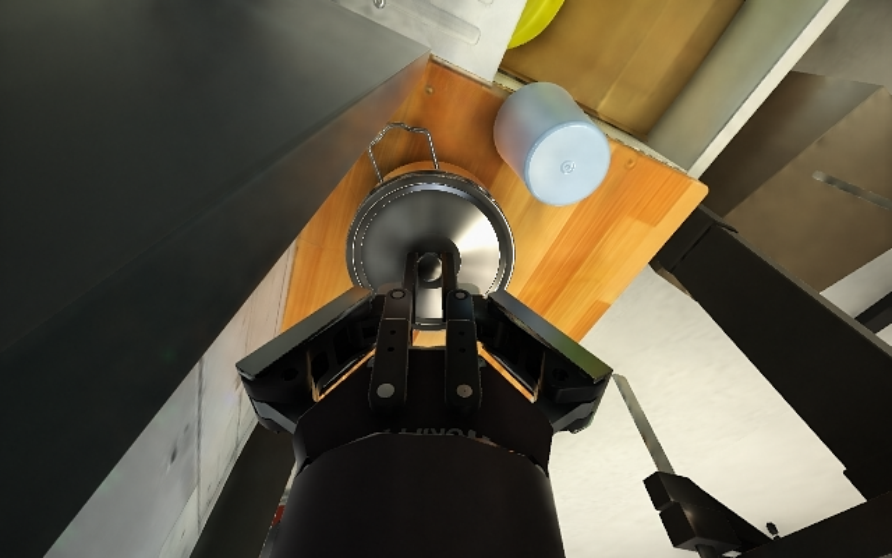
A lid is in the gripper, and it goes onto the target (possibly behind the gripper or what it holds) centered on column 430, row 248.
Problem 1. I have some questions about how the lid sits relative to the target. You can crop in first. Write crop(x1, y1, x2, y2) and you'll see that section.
crop(290, 10, 610, 330)
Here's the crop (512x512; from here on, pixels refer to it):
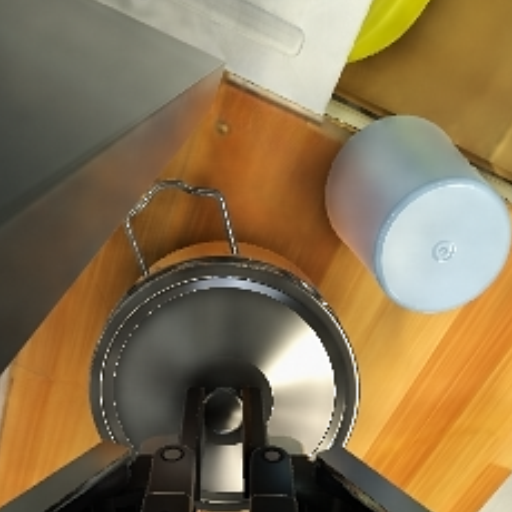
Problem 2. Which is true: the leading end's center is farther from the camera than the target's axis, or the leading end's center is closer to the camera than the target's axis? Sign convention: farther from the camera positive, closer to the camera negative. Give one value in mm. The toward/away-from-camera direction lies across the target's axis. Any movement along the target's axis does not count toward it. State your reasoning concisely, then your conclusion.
Leading end at [225, 397], target at [224, 380]
Gap along the axis ≈ 12.0 mm
Pushed straight on, it lands at [225, 381]
Its miss has a component of 0.6 px farther from the camera
Scale that way ≈ 2.22 px/mm
Offset = 0.6 / 2.22 = 0.3 mm
Answer: +0.3
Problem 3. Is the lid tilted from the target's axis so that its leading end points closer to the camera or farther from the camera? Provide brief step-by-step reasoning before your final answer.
If it were straight, the lid would be seen about 33° from end-on
It's seen about 23° from end-on
Its back end leans 33 - 23 = 10° closer to the camera, so its leading end points farther from the camera
Answer: Farther
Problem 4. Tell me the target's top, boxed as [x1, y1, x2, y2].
[96, 256, 350, 476]
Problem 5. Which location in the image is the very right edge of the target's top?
[350, 385]
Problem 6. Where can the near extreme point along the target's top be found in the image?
[228, 255]
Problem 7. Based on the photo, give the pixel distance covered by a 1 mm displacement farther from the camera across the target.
2.2
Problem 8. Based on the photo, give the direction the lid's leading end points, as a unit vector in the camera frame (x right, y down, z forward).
[-0.01, -0.44, 0.90]
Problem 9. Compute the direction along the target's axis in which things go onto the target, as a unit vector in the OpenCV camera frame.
[-0.02, -0.59, 0.81]
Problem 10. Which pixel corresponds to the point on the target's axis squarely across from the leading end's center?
[223, 397]
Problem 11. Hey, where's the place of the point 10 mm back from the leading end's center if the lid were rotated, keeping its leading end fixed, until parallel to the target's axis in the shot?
[224, 413]
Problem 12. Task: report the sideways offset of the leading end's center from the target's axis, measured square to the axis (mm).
0.6
